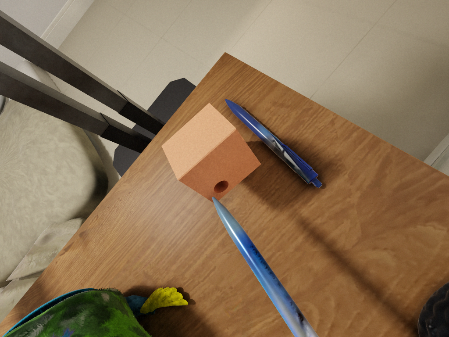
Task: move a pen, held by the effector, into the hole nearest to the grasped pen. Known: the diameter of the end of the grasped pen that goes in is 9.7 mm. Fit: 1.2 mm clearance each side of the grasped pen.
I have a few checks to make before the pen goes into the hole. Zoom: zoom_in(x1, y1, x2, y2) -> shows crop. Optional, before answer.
zoom_in(160, 140, 260, 240)
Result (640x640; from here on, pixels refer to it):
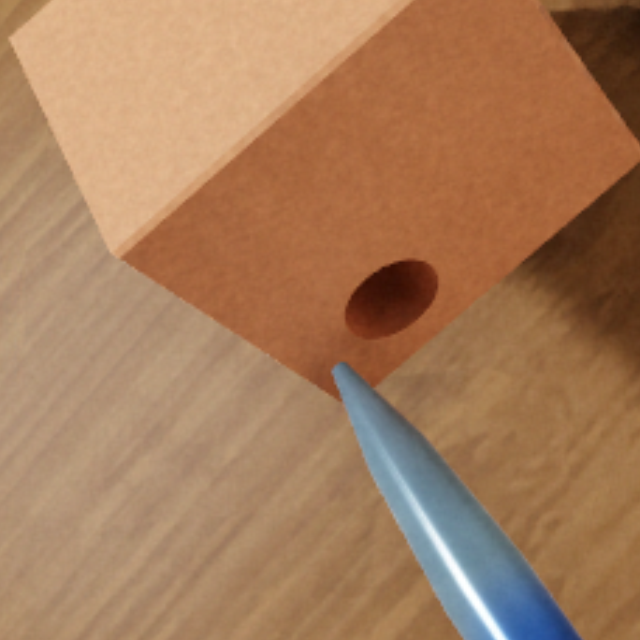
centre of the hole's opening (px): (392, 300)
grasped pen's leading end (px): (339, 367)
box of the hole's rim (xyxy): [344, 259, 438, 339]
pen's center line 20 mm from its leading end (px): (432, 506)
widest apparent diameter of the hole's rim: 106 px
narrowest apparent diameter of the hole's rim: 64 px
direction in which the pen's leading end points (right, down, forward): [-0.53, -0.66, 0.54]
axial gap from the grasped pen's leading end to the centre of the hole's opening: 2.7 mm
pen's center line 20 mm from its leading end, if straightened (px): (419, 501)
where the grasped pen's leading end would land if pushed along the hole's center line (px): (329, 351)
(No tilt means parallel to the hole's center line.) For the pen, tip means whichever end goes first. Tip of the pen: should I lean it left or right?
Right.
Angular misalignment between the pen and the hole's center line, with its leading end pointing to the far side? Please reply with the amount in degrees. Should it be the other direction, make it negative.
-8
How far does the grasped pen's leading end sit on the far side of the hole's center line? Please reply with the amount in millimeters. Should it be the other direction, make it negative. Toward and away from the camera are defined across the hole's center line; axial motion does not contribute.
1.8
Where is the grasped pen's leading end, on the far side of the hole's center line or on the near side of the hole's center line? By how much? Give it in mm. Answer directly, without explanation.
1.8 mm to the far side
